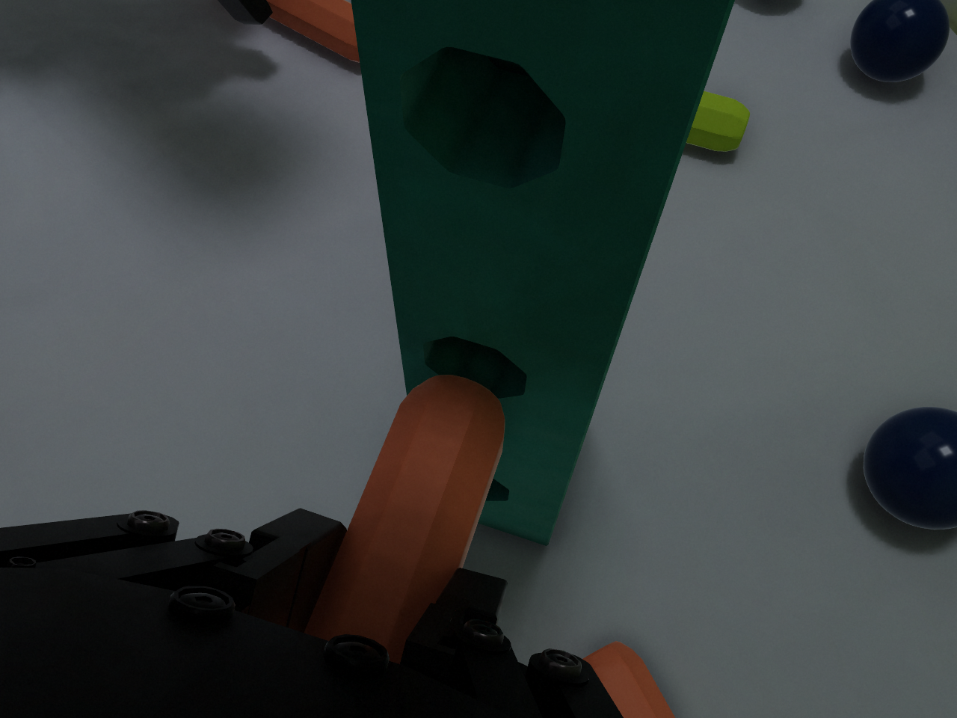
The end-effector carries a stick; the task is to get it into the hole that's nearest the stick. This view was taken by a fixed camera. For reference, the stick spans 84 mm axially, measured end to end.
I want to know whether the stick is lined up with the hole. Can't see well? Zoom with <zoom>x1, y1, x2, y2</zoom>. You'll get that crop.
<zoom>230, 210, 710, 690</zoom>
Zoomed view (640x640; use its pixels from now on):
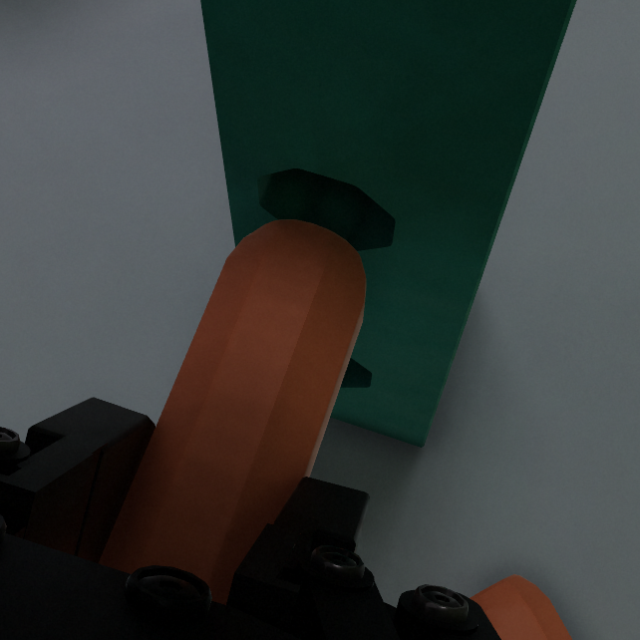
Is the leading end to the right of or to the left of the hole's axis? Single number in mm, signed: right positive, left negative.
0.0
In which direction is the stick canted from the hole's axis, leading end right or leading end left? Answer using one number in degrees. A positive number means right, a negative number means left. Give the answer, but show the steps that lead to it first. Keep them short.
Leading end at x=312, y=245
30 mm back along its center line: x=232, y=456
If it were straight, that would be at x=231, y=456
The difference has a component of 0.9 px right
At about 8.27 px/mm, that's 0.9 / 8.27 = 0.1 mm
Its back end leans asin(0.1 / 30) = 0° that way
Answer: 0
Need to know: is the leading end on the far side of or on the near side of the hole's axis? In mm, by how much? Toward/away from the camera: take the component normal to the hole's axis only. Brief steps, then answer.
Leading end at x=312, y=245, hole at x=325, y=212
Gap along the axis ≈ 6.6 mm
Pushed straight in, it lands at x=328, y=204
Its miss has a component of 8.8 px to the near side
Scale that way ≈ 3.26 px/mm
Offset = 8.8 / 3.26 = 2.7 mm
Answer: Near side, 2.7 mm
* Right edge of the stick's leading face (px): x=367, y=265
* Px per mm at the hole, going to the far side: 3.2
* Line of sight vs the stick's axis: 66°
